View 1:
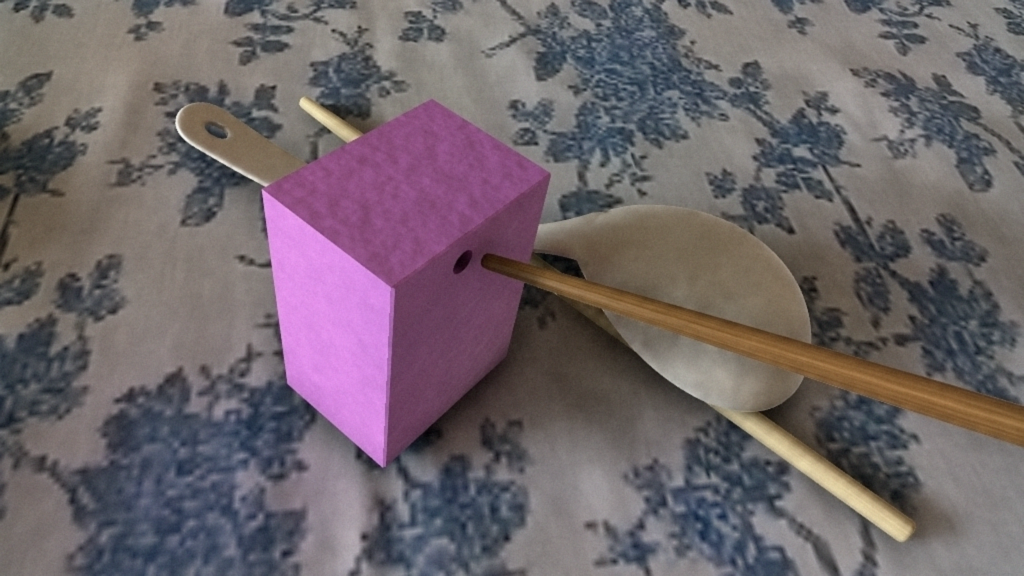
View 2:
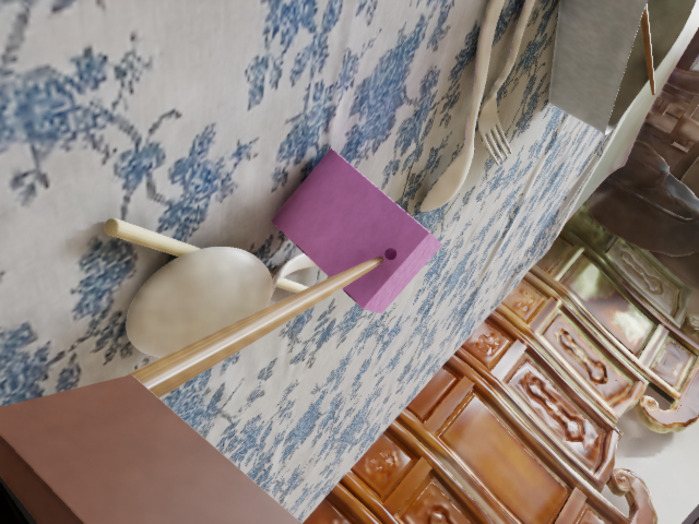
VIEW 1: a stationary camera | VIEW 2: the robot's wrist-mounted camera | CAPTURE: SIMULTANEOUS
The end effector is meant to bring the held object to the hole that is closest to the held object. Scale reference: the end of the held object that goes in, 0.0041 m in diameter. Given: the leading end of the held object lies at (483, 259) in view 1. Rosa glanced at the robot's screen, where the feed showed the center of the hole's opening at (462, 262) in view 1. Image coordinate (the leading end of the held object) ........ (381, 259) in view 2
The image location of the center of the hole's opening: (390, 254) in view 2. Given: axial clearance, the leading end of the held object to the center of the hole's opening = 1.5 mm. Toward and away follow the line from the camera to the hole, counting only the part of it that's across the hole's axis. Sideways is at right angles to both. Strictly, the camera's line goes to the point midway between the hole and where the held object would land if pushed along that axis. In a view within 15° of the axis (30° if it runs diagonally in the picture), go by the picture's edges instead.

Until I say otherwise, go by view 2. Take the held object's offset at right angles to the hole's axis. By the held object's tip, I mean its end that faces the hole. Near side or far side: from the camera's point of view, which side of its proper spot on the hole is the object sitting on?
Far side

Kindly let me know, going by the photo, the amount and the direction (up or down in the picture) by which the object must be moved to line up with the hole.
Up, 3.9 mm
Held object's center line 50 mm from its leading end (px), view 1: (761, 345)
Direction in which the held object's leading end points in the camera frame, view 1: [-0.91, -0.29, 0.31]
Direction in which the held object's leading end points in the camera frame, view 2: [0.32, -0.15, 0.94]
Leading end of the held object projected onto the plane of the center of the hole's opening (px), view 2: (381, 259)
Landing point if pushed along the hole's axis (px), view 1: (477, 255)
